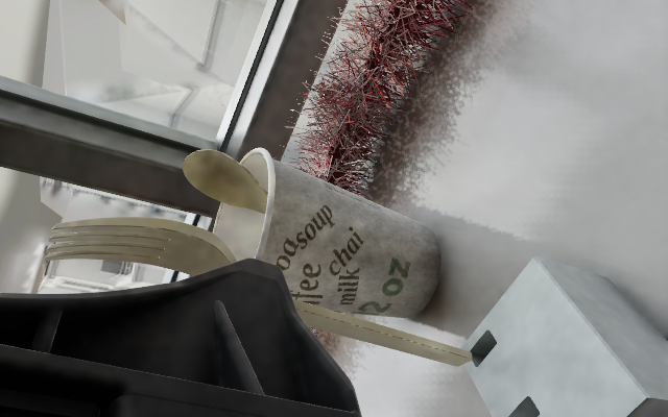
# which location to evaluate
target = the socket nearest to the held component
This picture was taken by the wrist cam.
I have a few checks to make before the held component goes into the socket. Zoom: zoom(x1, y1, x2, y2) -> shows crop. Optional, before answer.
zoom(390, 287, 520, 417)
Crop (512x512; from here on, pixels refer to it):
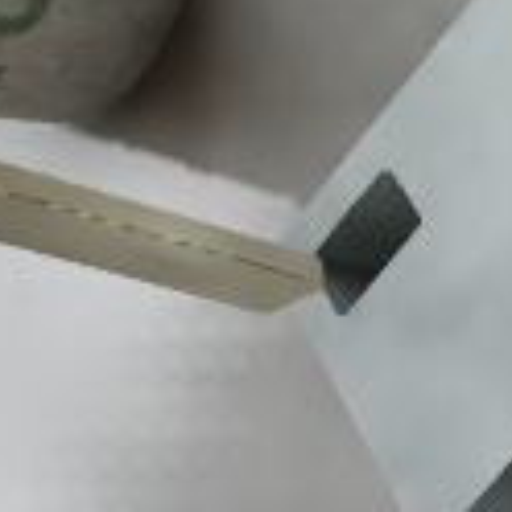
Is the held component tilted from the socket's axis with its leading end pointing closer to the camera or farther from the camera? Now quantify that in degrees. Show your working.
Leading end at (294, 286)
30 mm back along its center line: (36, 211)
If it were straight, that would be at (40, 243)
The difference has a component of 9.6 px farther from the camera
At about 6.36 px/mm, that's 9.6 / 6.36 = 1.5 mm
Its tail end leans asin(1.5 / 30) = 3° that way, so its leading end points closer to the camera
=> closer, 3°
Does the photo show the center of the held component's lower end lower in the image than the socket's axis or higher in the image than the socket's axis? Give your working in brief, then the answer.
Leading end at (294, 286), socket at (363, 241)
Gap along the axis ≈ 8.0 mm
Pushed straight in, it lands at (356, 296)
Its miss has a component of 55.8 px down in the image
Scale that way ≈ 10.33 px/mm
Offset = 55.8 / 10.33 = 5.4 mm
=> lower
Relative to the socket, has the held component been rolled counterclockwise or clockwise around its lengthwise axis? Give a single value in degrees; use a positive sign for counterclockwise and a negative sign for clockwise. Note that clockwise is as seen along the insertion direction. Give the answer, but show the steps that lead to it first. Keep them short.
Across its leading end, its midline runs from (292, 270) to (295, 301)
Matched to the socket, that would run from (288, 274) to (299, 298)
So it's rolled about 24° clockwise
=> -24
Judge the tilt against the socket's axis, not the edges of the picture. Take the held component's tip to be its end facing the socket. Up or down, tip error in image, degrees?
Down 5°
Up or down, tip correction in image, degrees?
Up 5°
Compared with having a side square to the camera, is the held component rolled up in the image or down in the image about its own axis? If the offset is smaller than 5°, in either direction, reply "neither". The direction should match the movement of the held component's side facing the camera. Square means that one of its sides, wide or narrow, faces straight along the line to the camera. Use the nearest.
up
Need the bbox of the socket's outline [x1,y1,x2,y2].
[307, 161, 424, 321]
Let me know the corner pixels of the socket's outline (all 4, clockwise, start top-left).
(387, 161), (424, 221), (340, 321), (307, 260)
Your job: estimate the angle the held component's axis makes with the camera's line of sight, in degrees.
52°
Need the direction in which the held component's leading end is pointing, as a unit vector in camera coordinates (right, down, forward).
[0.87, 0.33, 0.36]
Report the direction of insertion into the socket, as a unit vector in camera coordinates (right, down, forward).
[0.87, 0.25, 0.43]
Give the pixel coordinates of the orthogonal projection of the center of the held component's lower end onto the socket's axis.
(302, 230)
